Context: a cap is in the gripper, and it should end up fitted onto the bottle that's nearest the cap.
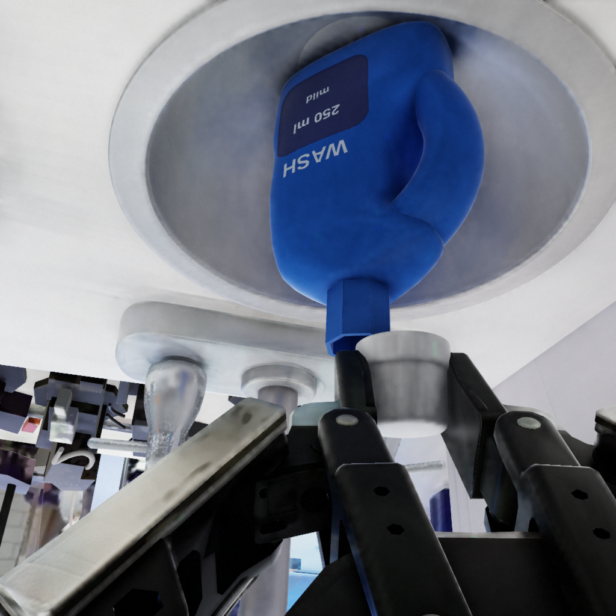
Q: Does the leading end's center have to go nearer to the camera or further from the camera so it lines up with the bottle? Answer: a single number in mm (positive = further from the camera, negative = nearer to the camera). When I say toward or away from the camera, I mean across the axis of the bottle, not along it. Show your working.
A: Leading end at [402, 346], bottle at [358, 348]
Gap along the axis ≈ 5.9 mm
Pushed straight on, it lands at [401, 327]
Its miss has a component of 20.3 px nearer to the camera
Scale that way ≈ 1.62 px/mm
Offset = 20.3 / 1.62 = 12.5 mm
Answer: 12.5
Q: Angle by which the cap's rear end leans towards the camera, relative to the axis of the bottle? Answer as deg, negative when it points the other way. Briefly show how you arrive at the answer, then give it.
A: If it were straight, the cap would be seen about 63° from end-on
It's seen about 71° from end-on
Its rear end leans 71 - 63 = 8° further from the camera, so its leading end points nearer to the camera
Answer: -8
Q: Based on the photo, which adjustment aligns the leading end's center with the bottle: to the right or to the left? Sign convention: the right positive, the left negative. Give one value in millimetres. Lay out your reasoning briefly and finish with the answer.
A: Leading end at [402, 346], bottle at [358, 348]
Gap along the axis ≈ 5.9 mm
Pushed straight on, it lands at [401, 327]
Its miss has a component of 43.1 px to the right
Scale that way ≈ 3.51 px/mm
Offset = 43.1 / 3.51 = 12.3 mm
Answer: -12.3
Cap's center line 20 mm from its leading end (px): [404, 419]
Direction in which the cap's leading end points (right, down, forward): [0.03, -0.92, 0.39]
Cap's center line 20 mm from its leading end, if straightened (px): [405, 416]
